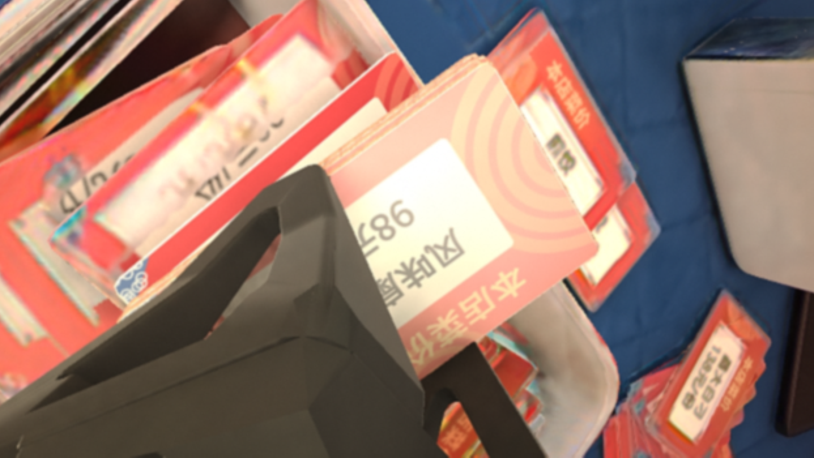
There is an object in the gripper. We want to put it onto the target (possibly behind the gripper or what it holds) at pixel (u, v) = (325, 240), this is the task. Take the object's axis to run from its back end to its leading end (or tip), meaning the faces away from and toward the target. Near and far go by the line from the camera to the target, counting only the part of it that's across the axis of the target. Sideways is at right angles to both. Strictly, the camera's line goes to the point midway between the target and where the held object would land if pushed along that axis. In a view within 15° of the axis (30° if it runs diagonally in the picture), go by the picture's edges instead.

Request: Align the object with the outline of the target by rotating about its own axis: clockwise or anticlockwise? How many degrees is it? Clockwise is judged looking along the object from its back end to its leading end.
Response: clockwise, 2 deg
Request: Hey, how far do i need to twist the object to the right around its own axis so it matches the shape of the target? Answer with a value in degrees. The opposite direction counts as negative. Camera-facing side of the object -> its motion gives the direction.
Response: +2
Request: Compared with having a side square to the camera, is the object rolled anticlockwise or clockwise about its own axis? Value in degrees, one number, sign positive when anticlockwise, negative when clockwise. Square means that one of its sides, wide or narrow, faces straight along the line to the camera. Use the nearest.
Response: +10
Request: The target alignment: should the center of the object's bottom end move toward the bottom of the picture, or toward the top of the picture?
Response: up
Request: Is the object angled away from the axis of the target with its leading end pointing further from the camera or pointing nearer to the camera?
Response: further
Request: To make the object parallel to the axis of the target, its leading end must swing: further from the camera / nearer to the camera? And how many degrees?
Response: nearer, 6 deg
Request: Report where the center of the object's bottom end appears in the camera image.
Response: (370, 270)
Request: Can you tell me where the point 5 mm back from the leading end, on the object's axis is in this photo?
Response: (376, 280)
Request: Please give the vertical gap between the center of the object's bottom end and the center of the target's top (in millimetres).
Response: 24.1 mm
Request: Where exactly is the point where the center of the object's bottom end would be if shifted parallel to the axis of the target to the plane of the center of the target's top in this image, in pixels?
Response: (325, 245)
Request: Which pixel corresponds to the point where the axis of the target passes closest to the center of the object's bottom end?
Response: (370, 264)
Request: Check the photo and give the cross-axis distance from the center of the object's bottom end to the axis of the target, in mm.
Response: 1.3 mm
